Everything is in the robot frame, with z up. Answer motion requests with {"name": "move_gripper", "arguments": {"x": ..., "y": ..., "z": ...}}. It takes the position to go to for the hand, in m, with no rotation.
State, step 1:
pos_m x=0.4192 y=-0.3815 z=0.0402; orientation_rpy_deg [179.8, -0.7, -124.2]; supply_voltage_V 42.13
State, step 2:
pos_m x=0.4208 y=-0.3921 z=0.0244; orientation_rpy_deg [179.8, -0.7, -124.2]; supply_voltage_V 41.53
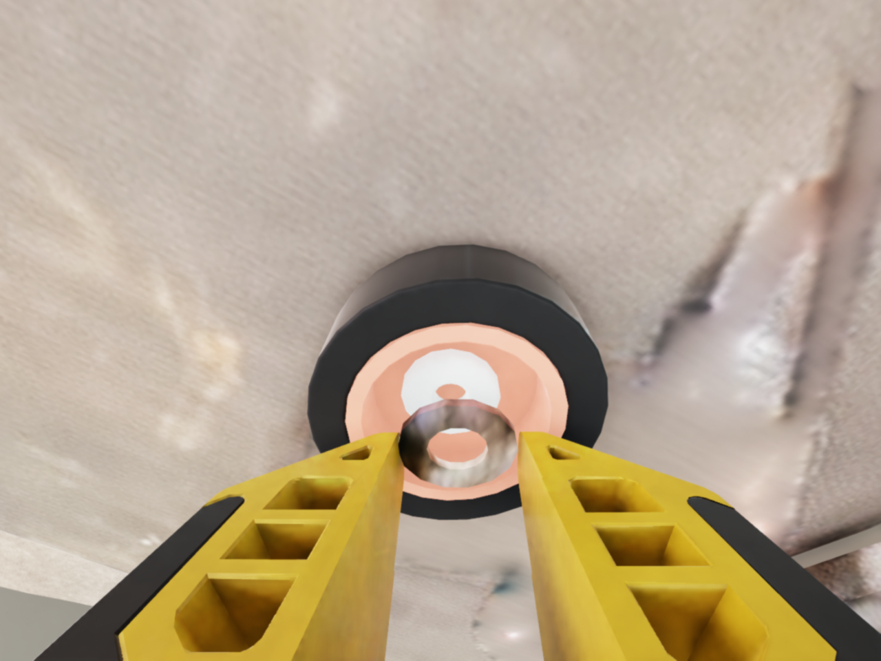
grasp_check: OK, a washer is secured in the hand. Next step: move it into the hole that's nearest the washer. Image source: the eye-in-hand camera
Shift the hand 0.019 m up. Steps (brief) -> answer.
Now at x=0.4208 y=-0.3921 z=0.0244
Move by x=0.0000 y=0.0000 z=0.0190
x: 0.4208 + 0.0000 = 0.4208
y: -0.3921 + 0.0000 = -0.3921
z: 0.0244 + 0.0190 = 0.0434
Answer: {"name": "move_gripper", "arguments": {"x": 0.4208, "y": -0.3921, "z": 0.0434}}
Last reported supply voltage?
41.53 V
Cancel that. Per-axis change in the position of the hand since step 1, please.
x=0.0016 y=-0.0106 z=-0.0158
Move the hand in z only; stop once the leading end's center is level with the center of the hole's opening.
{"name": "move_gripper", "arguments": {"x": 0.4208, "y": -0.3921, "z": 0.0208}}
